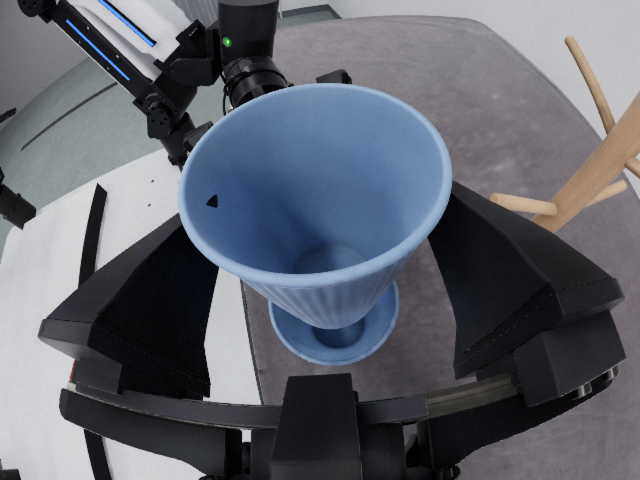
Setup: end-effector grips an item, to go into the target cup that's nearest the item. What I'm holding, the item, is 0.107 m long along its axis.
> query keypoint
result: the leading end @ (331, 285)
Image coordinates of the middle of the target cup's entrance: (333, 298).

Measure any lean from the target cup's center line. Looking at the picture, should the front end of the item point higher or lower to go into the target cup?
higher
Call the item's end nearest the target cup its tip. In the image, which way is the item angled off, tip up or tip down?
Tip down
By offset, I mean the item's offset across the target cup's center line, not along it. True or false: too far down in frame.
False
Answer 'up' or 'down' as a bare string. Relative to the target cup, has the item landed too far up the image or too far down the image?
up
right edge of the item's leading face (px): (377, 283)
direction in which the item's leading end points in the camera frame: [0.10, 0.50, 0.86]
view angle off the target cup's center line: 12.9 degrees
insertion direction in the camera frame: [0.09, 0.42, 0.90]
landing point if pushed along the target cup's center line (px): (331, 286)
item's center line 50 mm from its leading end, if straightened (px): (325, 255)
